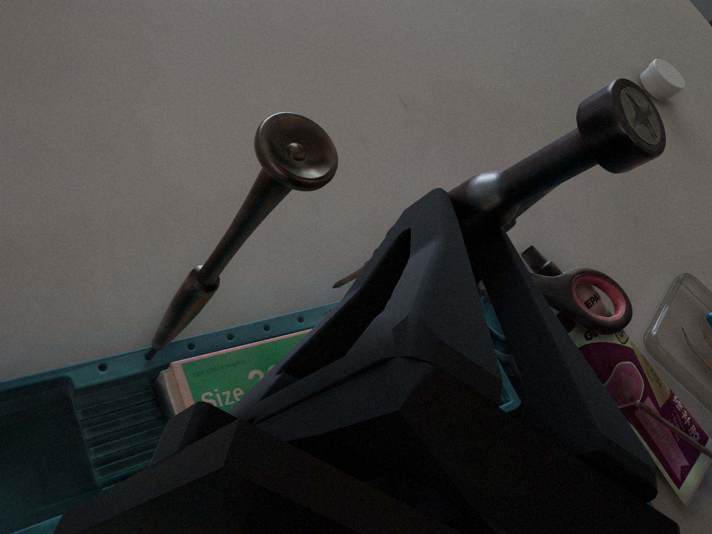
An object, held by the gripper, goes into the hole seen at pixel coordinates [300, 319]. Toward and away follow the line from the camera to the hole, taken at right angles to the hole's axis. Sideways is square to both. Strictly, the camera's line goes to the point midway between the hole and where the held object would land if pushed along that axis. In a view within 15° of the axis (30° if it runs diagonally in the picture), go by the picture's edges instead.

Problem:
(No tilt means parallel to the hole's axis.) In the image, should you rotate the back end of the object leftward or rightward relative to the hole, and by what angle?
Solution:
Leftward, 13°

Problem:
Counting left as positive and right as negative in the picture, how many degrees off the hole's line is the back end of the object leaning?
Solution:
-13°

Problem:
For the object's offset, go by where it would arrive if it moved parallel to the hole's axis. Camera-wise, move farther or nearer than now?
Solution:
Farther

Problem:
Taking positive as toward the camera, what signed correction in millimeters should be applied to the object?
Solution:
-8 mm

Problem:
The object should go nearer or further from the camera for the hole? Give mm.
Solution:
Further, 8 mm.

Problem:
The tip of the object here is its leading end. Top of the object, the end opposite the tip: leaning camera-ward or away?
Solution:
Camera-ward
